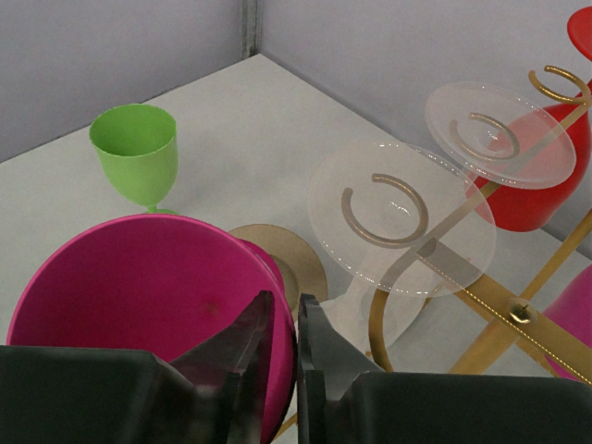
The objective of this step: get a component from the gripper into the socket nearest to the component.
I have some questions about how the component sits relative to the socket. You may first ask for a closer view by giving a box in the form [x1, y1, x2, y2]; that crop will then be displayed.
[100, 184, 360, 444]
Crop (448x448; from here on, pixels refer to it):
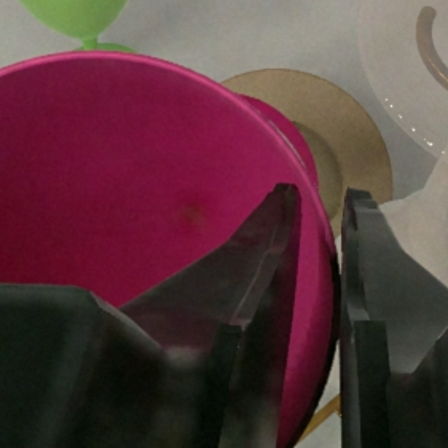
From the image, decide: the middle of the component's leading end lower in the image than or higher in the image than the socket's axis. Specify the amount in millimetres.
Higher, 8.7 mm
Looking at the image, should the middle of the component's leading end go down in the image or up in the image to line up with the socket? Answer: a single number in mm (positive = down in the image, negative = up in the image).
+8.7
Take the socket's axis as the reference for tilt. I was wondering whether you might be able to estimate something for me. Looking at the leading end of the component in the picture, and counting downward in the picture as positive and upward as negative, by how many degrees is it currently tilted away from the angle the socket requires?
-2°
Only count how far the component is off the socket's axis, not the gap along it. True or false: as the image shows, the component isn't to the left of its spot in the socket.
False
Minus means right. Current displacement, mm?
10.6 mm
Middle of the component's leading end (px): (220, 190)
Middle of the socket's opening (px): (275, 185)
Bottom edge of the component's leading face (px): (219, 290)
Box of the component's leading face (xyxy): [122, 92, 317, 289]
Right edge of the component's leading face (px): (318, 189)
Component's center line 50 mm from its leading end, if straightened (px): (197, 202)
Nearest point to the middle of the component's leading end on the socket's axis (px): (247, 213)
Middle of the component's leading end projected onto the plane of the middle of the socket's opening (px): (257, 170)
